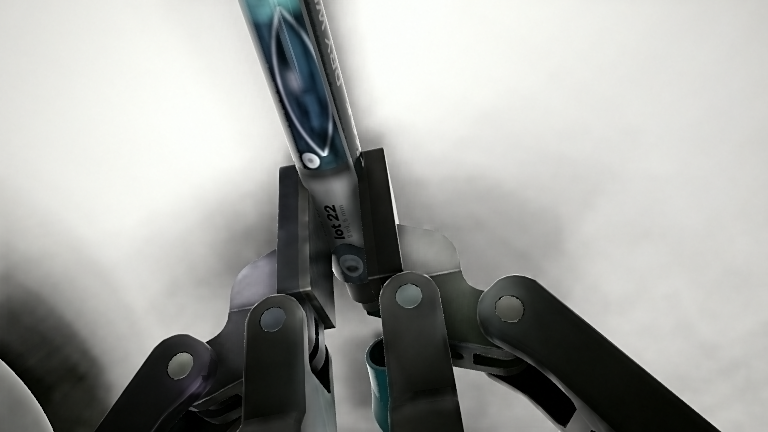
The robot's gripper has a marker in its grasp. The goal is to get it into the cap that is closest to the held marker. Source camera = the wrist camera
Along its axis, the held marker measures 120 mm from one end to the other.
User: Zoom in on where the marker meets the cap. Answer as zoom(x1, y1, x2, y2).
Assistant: zoom(320, 190, 490, 360)
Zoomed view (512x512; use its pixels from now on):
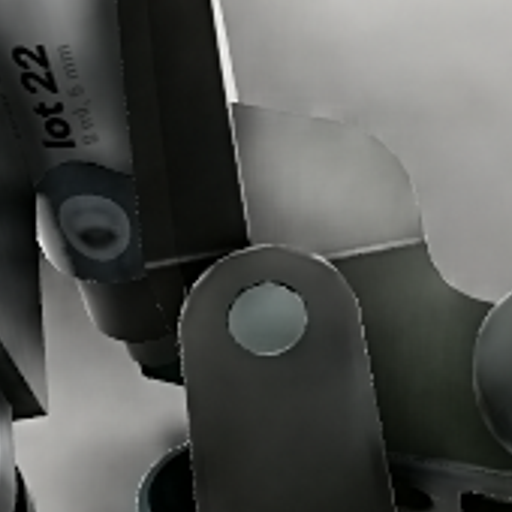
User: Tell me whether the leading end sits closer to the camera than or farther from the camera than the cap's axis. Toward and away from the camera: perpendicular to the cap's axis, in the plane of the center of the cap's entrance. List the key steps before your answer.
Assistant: Leading end at [178, 375], cap at [208, 486]
Gap along the axis ≈ 13.9 mm
Pushed straight in, it lands at [208, 470]
Its miss has a component of 14.7 px farther from the camera
Scale that way ≈ 6.31 px/mm
Offset = 14.7 / 6.31 = 2.3 mm
Final answer: farther
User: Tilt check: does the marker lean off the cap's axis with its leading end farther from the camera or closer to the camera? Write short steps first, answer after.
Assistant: If it were straight, the marker would be seen about 51° from end-on
It's seen about 40° from end-on
Its tail end leans 51 - 40 = 11° closer to the camera, so its leading end points farther from the camera
Final answer: farther
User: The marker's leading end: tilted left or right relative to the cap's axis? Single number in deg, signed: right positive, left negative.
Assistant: -1
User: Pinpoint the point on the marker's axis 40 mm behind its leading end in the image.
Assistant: [94, 98]
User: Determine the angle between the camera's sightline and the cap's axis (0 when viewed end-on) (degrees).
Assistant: 47°
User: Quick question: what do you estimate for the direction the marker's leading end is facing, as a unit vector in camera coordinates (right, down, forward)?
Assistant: [0.18, 0.75, 0.64]
